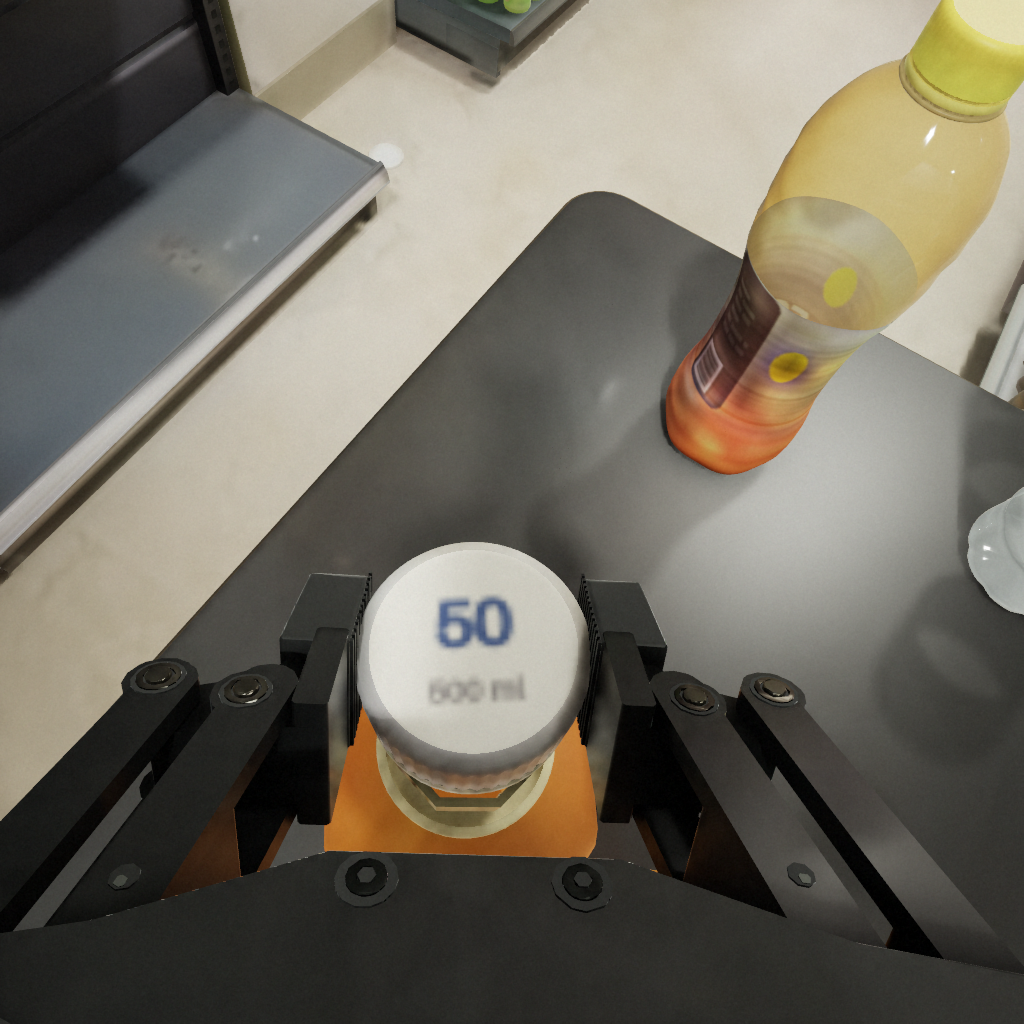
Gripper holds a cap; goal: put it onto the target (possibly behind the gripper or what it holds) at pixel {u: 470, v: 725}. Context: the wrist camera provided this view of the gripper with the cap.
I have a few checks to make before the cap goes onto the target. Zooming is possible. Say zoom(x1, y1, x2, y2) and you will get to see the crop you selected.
zoom(270, 480, 630, 840)
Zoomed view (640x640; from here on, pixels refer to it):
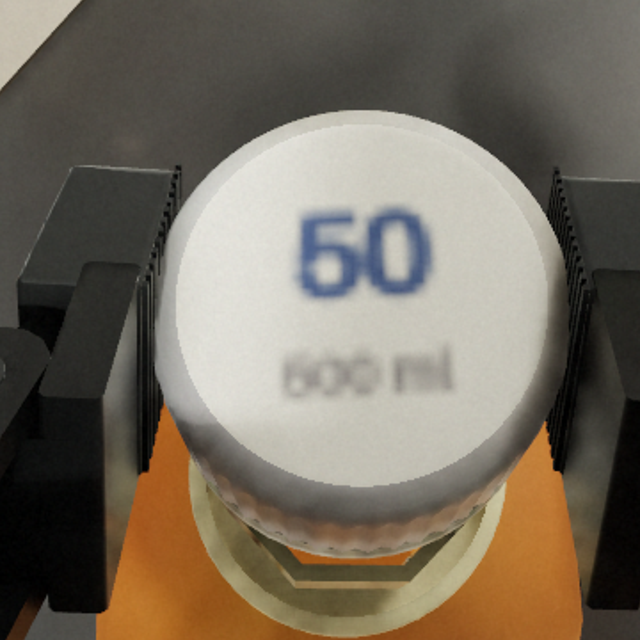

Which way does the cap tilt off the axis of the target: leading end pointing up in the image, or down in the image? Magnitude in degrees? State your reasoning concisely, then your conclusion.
Leading end at (358, 364)
20 mm back along its center line: (363, 296)
If it were straight, that would be at (369, 311)
The difference has a component of 14.9 px up in the image
At about 13.29 px/mm, that's 14.9 / 13.29 = 1.1 mm
Its top leans asin(1.1 / 20) = 3° that way, so its leading end points down in the image
Final answer: 3 degrees down

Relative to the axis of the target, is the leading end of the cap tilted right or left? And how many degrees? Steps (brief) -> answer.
Leading end at (358, 364)
20 mm back along its center line: (363, 296)
If it were straight, that would be at (369, 311)
The difference has a component of 6.0 px left
At about 13.43 px/mm, that's 6.0 / 13.43 = 0.4 mm
Its top leans asin(0.4 / 20) = 1° that way, so its leading end points right
Final answer: 1 degree right

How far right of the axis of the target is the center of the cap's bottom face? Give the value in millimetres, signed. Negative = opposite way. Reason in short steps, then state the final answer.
Leading end at (358, 364), target at (356, 437)
Gap along the axis ≈ 8.4 mm
Pushed straight on, it lands at (354, 381)
Its miss has a component of 3.4 px left
Scale that way ≈ 10.71 px/mm
Offset = 3.4 / 10.71 = 0.3 mm
Final answer: -0.3

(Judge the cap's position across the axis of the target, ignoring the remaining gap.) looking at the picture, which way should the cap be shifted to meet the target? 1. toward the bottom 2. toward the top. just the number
1

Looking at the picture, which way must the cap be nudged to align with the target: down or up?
Down

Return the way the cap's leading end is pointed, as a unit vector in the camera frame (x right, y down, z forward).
[-0.07, 0.46, 0.88]

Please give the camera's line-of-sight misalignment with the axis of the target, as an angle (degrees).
8

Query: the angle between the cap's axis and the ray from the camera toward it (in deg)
14
